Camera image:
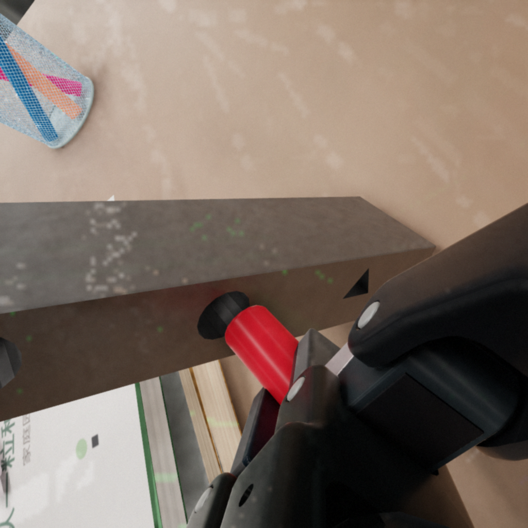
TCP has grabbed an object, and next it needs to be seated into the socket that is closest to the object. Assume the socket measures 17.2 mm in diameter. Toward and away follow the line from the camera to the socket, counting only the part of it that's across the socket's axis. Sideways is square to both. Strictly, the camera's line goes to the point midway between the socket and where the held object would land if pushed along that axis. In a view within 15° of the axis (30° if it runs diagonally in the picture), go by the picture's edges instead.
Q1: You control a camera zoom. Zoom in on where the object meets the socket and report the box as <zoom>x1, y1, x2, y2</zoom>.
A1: <zoom>200, 260, 330, 390</zoom>
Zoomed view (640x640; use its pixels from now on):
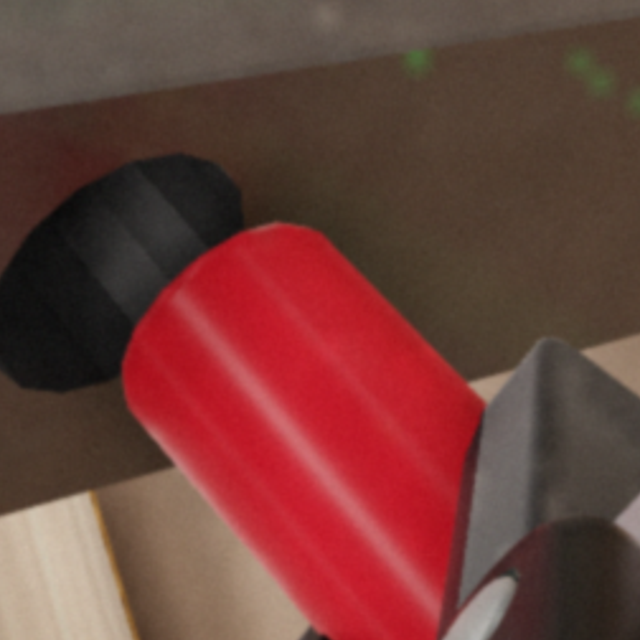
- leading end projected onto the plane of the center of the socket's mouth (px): (184, 273)
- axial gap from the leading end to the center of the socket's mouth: 3.6 mm
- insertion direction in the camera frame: [-0.57, -0.55, 0.62]
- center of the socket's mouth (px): (119, 276)

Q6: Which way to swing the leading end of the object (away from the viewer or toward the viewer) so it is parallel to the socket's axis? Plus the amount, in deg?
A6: 6 degrees away

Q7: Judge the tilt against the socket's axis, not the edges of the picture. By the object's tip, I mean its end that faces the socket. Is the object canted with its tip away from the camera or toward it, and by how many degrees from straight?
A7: Tip toward the camera, 6°
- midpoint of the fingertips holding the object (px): (561, 625)

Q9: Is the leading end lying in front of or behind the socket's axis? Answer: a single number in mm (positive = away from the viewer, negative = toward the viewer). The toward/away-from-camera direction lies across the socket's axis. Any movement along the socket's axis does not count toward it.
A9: 4.0

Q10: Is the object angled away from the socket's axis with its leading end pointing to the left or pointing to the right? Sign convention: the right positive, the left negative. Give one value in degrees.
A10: -1
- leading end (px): (216, 311)
